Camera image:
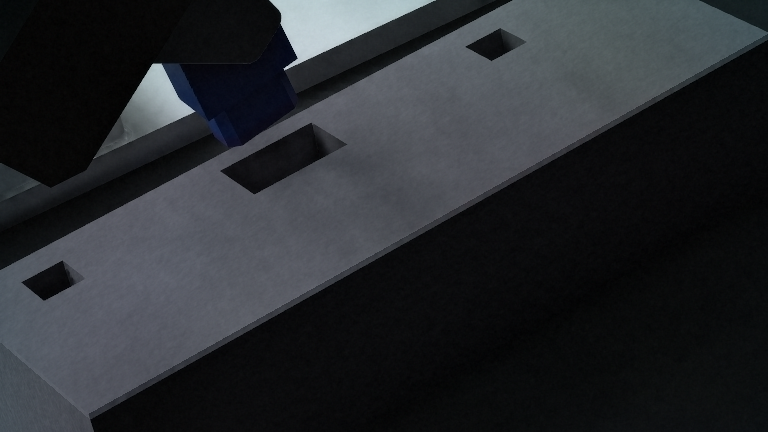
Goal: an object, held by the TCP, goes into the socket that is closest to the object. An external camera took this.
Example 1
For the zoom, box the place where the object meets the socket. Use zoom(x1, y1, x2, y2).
zoom(120, 20, 370, 270)
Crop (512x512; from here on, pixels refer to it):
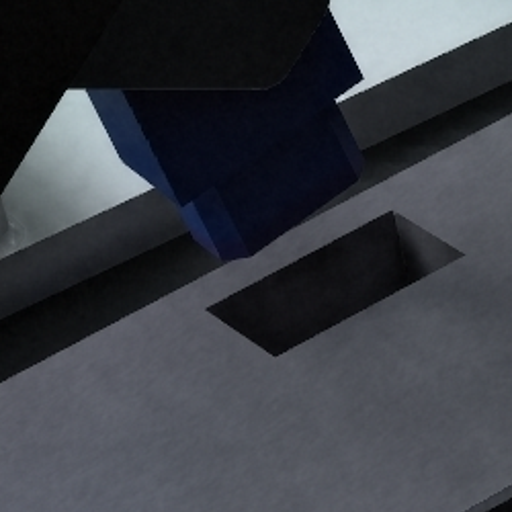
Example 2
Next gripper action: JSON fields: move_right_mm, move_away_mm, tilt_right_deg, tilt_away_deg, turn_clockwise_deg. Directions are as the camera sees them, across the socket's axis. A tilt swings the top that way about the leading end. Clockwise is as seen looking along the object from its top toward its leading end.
{"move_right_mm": 2.8, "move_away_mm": -2.2, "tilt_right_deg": 10, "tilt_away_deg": 4, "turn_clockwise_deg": -3}
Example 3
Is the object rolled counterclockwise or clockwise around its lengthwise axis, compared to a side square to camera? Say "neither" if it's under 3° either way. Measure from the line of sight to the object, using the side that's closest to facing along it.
counterclockwise
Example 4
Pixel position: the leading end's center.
(284, 203)
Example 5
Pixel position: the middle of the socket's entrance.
(334, 282)
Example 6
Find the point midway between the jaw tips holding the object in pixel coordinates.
(248, 13)
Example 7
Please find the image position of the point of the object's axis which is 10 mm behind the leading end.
(244, 123)
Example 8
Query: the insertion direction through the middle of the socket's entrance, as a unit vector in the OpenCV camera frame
[0.19, 0.82, 0.54]
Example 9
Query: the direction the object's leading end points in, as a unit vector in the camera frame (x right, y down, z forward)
[0.35, 0.73, 0.59]
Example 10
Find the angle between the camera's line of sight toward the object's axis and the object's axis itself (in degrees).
57°
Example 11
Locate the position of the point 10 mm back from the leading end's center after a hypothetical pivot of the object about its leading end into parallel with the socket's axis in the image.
(261, 113)
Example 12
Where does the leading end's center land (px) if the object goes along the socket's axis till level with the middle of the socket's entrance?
(303, 277)
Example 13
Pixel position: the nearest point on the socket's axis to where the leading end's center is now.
(316, 208)
